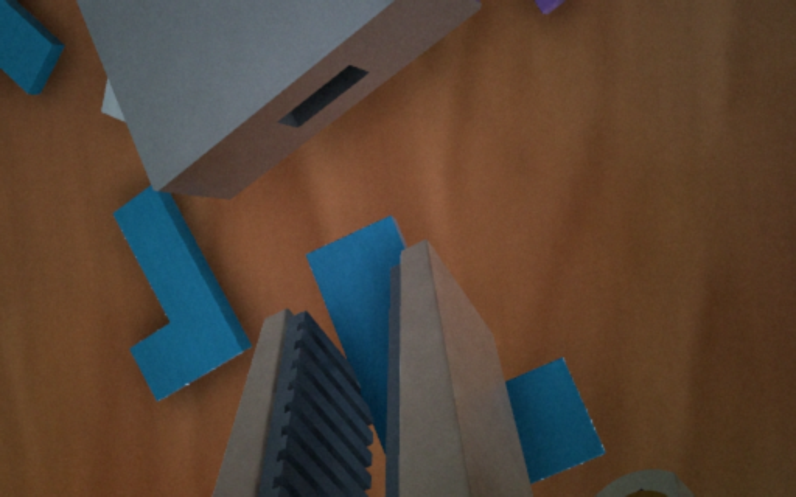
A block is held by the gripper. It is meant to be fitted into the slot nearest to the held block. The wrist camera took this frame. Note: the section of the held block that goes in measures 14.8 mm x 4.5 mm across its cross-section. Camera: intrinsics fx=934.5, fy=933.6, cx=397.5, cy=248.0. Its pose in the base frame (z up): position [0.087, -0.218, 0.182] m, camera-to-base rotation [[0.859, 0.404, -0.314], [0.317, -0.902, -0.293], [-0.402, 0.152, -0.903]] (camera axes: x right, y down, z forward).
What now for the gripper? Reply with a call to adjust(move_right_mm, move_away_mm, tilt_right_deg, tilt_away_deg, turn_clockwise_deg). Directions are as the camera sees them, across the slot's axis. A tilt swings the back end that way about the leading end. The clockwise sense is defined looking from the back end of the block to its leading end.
adjust(5.5, -1.3, 3, -4, -19)

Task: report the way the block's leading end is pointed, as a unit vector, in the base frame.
[-0.76, 0.63, -0.18]

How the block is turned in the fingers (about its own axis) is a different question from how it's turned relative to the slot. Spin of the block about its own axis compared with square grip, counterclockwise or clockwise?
Clockwise

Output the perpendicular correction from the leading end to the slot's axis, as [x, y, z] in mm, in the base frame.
[3.4, 4.3, -1.4]

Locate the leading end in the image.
(350, 236)

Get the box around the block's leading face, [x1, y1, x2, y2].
[304, 214, 396, 258]

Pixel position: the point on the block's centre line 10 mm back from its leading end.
(374, 294)

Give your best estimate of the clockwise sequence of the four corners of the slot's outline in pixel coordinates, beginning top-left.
(276, 122), (349, 64), (370, 72), (298, 127)

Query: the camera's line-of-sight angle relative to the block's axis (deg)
76°

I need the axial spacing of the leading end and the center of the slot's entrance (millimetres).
23.1 mm

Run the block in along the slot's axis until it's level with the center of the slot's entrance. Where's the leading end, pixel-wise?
(293, 114)

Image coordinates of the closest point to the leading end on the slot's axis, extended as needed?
(381, 219)
